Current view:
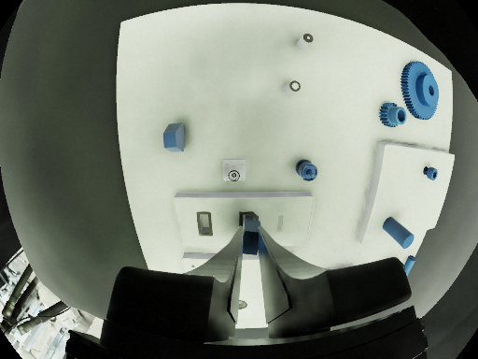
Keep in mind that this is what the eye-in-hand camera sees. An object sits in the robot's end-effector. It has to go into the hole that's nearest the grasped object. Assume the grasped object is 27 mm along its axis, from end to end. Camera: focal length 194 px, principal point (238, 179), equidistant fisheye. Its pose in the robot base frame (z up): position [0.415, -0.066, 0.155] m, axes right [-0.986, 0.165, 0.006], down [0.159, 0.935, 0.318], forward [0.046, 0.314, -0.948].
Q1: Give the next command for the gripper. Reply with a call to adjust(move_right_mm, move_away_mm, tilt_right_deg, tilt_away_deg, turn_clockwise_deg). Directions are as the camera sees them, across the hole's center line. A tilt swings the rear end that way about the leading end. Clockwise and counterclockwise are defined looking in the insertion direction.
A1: adjust(-0.3, 0.2, 1, 0, 0)
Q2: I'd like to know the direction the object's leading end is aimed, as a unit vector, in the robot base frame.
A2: [-0.01, 0.00, -1.00]
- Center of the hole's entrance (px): (248, 224)
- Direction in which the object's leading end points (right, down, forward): [0.00, -0.32, 0.95]
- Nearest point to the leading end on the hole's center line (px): (248, 224)
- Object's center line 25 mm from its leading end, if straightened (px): (250, 241)
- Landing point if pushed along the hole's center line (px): (249, 223)
